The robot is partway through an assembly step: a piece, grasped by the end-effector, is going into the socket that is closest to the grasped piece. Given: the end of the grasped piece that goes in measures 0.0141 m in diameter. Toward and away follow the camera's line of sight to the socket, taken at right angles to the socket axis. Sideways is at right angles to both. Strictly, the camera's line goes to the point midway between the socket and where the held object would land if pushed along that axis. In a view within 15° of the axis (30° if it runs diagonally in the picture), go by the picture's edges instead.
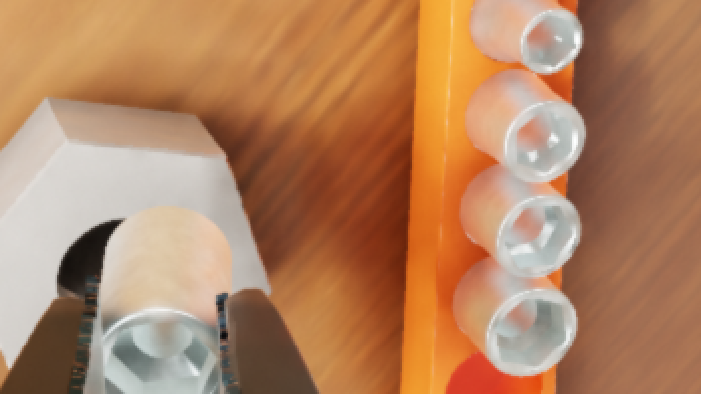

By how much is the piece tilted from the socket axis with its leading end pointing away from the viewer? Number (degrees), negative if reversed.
-2
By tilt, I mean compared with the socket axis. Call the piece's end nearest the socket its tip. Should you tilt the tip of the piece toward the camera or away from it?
away
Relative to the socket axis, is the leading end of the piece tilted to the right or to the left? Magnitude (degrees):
17° right
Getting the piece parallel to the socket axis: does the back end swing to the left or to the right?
right
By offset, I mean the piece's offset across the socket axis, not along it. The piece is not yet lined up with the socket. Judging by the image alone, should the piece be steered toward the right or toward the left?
Toward the left
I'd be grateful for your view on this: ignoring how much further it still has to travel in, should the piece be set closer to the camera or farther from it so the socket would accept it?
farther
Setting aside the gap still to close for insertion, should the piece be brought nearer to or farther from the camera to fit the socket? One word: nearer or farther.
farther
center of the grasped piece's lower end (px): (168,257)
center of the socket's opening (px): (122,279)
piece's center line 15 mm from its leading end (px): (164,336)
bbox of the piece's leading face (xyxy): [104, 203, 231, 310]
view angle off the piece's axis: 32°
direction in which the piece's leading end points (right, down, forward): [0.04, -0.53, 0.84]
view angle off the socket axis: 27°
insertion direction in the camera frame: [-0.21, -0.39, 0.89]
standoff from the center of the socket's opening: 19 mm
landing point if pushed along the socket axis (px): (131,194)
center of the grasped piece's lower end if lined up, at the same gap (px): (157,349)
